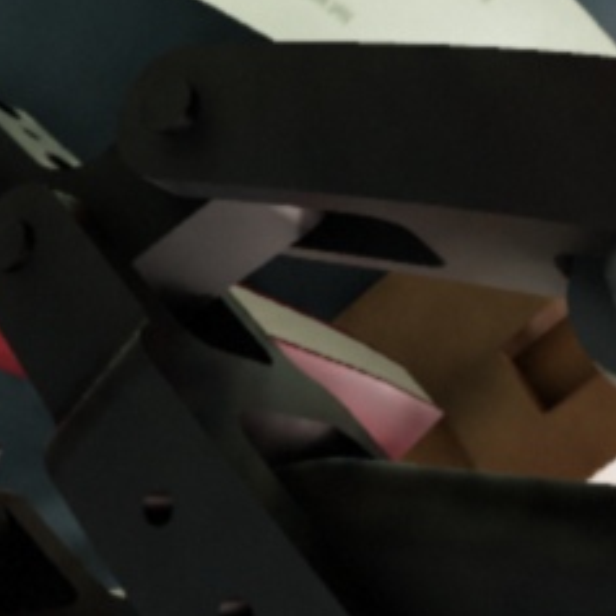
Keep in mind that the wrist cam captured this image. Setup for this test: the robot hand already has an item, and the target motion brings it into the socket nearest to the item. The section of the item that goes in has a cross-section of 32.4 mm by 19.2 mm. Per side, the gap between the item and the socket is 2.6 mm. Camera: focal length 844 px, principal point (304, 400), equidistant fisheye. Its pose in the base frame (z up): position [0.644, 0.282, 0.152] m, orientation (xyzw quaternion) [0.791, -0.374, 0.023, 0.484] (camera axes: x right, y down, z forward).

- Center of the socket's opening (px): (402, 473)
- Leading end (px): (379, 433)
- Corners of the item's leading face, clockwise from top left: (402, 363), (445, 414), (355, 502), (317, 450)
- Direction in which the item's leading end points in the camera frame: [0.55, 0.23, 0.80]
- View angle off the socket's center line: 30 deg
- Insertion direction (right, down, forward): [0.57, 0.25, 0.78]
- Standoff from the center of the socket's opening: 20 mm
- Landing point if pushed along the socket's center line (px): (414, 448)
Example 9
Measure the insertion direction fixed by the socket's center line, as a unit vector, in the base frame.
[0.00, -1.00, 0.00]
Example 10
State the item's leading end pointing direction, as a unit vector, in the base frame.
[-0.01, -1.00, -0.03]
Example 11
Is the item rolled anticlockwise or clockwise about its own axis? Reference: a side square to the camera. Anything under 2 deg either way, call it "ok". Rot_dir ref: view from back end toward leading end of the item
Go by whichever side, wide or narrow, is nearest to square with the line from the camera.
Clockwise
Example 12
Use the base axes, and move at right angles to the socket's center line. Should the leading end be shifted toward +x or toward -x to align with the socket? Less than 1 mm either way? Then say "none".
-x
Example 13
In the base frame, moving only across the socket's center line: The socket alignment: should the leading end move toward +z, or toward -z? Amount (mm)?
+z, 4 mm
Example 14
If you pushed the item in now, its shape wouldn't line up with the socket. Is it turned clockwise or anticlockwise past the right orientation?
It's turned anticlockwise past it.
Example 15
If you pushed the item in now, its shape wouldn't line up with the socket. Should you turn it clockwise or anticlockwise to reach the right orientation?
Turn it clockwise.
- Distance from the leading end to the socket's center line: 8 mm
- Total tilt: 2 deg
